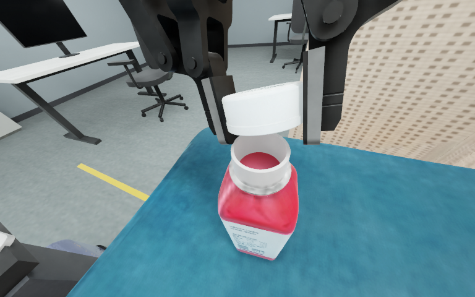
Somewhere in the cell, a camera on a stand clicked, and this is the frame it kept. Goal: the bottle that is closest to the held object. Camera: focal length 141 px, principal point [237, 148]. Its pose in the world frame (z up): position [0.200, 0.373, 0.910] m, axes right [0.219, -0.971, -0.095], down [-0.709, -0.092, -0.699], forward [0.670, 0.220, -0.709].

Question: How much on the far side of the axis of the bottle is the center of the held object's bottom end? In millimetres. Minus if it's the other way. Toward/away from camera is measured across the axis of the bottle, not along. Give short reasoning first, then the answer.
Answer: Leading end at [264, 122], bottle at [259, 148]
Gap along the axis ≈ 13.0 mm
Pushed straight on, it lands at [263, 140]
Its miss has a component of 7.8 px away from the camera
Scale that way ≈ 1.17 px/mm
Offset = 7.8 / 1.17 = 6.7 mm
Final answer: +6.7
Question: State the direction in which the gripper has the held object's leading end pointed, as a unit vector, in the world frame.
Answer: [-0.33, -0.18, -0.93]
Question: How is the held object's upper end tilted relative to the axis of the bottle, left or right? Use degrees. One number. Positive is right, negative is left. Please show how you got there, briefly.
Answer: Leading end at [264, 122]
10 mm back along its center line: [261, 103]
If it were straight, that would be at [265, 105]
The difference has a component of 3.2 px left
At about 2.03 px/mm, that's 3.2 / 2.03 = 1.6 mm
Its upper end leans asin(1.6 / 10) = 9° that way, so its leading end points right
Final answer: -9
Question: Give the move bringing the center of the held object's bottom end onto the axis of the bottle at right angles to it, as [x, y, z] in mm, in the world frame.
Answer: [-6.8, 1.4, 0.0]
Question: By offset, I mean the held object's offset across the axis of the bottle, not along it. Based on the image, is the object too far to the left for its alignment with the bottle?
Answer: No
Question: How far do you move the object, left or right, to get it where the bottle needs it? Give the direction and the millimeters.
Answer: 2.0 mm left
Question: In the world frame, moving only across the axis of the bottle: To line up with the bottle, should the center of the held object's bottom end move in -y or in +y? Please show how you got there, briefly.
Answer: Move right ≈ -2.0 mm, along [0.08, -1.00, 0.00]
Move away from the camera ≈ -6.7 mm, along [1.00, 0.08, 0.00]
y: -2.0 × -1.0 + -6.7 × 0.08 = 1.5 mm
Final answer: +y
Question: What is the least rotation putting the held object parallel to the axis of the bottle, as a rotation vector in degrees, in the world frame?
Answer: [11, -19, 0]
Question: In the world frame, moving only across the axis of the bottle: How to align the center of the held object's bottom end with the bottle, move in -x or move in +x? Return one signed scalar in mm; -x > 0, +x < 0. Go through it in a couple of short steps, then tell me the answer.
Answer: Move right ≈ -2.0 mm, along [0.08, -1.00, 0.00]
Move away from the camera ≈ -6.7 mm, along [1.00, 0.08, 0.00]
x: -2.0 × 0.08 + -6.7 × 1.0 = -6.9 mm
Final answer: +6.9
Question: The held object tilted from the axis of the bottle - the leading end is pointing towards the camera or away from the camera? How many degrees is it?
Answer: Towards, 20 deg
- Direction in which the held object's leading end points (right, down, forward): [0.19, 0.90, 0.39]
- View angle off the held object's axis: 75 deg
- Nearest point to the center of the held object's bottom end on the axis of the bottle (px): [260, 130]
